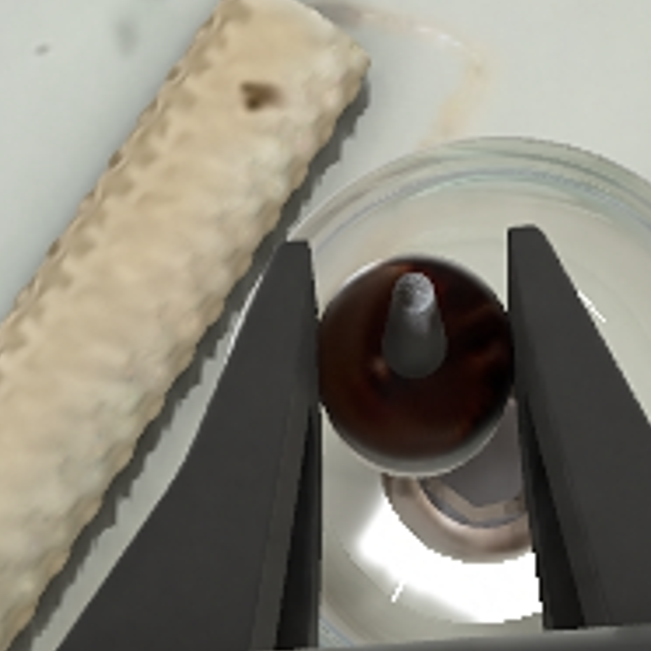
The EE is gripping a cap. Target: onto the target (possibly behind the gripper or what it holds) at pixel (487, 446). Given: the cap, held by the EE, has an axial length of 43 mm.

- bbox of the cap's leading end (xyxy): [320, 282, 509, 479]
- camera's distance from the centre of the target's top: 18.1 cm
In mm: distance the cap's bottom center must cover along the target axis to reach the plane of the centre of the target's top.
Unclear from nearly end-on: roughly 0 to 18 mm. A look from the side would help.
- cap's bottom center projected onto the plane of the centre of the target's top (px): x=416, y=385
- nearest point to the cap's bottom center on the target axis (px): x=490, y=443
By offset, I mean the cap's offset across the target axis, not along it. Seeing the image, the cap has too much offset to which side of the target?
The left
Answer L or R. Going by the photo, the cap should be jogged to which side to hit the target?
R
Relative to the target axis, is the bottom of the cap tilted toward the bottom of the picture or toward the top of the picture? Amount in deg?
down, 4.9°
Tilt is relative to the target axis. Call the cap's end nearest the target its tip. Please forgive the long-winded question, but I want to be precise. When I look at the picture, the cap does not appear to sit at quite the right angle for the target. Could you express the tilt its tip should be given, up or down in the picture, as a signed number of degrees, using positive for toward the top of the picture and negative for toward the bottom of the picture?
+4.9°
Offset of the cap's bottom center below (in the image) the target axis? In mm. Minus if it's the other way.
-6.5
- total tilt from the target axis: 4.9°
